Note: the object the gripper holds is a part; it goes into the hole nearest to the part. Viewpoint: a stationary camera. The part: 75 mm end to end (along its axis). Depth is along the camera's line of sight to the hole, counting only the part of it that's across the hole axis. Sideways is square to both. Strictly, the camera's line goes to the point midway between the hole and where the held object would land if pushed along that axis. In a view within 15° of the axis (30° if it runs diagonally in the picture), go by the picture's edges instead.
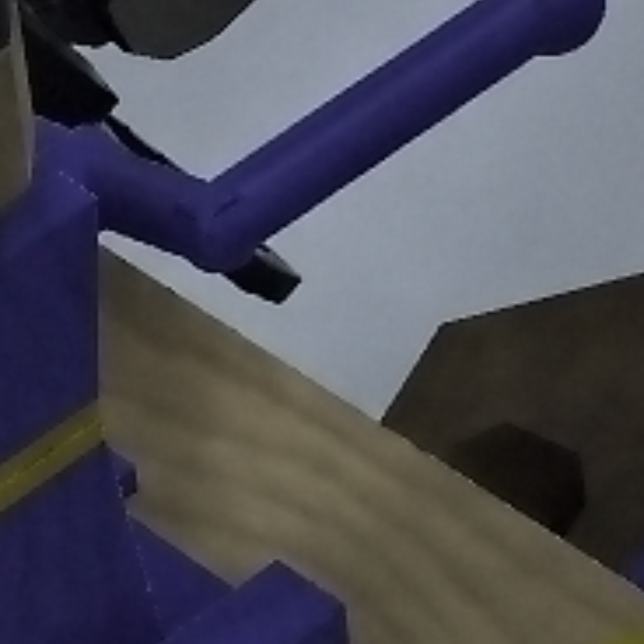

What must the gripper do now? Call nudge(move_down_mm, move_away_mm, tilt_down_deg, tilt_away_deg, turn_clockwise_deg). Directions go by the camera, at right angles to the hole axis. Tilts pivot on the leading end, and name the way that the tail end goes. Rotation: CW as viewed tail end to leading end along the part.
nudge(1.5, -6.1, 0, -9, 0)
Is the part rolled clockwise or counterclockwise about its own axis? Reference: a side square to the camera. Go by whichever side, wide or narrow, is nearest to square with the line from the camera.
clockwise
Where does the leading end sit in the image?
(290, 291)
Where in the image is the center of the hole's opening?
(509, 489)
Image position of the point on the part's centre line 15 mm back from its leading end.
(162, 190)
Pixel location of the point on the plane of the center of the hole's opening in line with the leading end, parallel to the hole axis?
(483, 445)
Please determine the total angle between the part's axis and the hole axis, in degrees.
9
